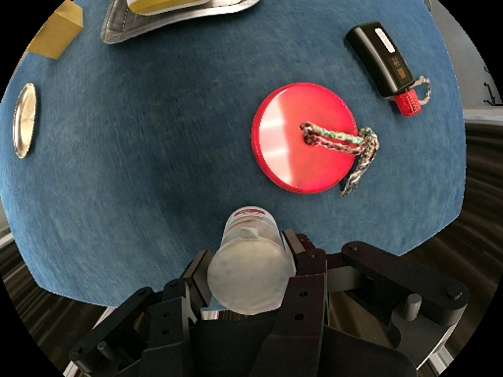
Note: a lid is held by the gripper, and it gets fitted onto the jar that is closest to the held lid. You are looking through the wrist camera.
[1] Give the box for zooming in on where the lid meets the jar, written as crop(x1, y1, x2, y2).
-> crop(180, 190, 310, 320)
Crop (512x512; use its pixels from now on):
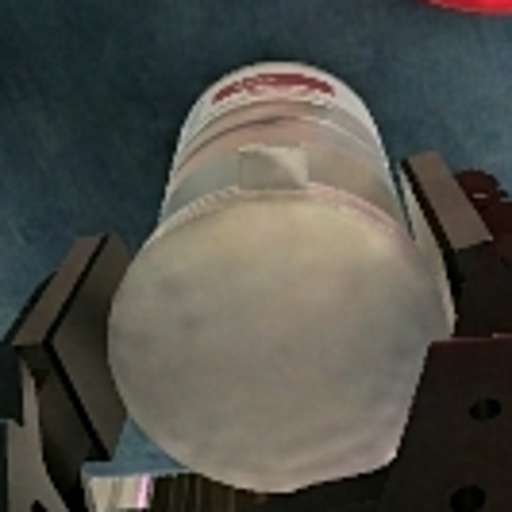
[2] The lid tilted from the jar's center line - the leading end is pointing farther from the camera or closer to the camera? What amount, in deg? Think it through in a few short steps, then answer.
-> If it were straight, the lid would be seen about 41° from end-on
It's seen about 27° from end-on
Its tail end leans 41 - 27 = 14° closer to the camera, so its leading end points farther from the camera
=> 14° farther
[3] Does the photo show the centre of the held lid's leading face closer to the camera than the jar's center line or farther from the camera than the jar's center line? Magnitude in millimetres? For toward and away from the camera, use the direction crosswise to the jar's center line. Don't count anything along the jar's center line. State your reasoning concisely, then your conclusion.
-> Leading end at x=281, y=332, jar at x=282, y=254
Gap along the axis ≈ 23.9 mm
Pushed straight on, it lands at x=279, y=250
Its miss has a component of 3.8 px closer to the camera
Scale that way ≈ 4.32 px/mm
Offset = 3.8 / 4.32 = 0.9 mm
=> 0.9 mm closer
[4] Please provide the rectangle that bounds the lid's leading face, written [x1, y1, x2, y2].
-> [122, 179, 442, 458]
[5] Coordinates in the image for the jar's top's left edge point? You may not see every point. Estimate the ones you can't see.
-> x=154, y=255
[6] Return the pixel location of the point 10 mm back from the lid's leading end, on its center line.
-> x=278, y=362
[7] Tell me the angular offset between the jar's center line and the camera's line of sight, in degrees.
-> 34
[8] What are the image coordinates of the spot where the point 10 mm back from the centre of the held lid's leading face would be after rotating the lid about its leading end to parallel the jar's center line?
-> x=282, y=374
